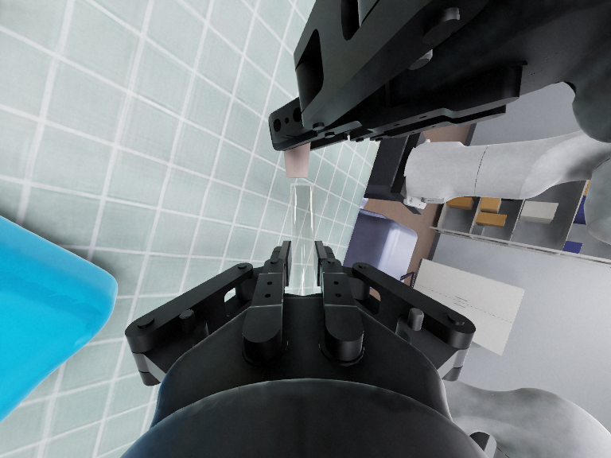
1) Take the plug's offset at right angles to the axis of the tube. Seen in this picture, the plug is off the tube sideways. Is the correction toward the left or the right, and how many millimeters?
Toward the right, 4.7 mm

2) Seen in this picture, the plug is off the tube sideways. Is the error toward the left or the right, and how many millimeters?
Toward the left, 4.7 mm

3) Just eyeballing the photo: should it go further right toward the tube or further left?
It should go further right.
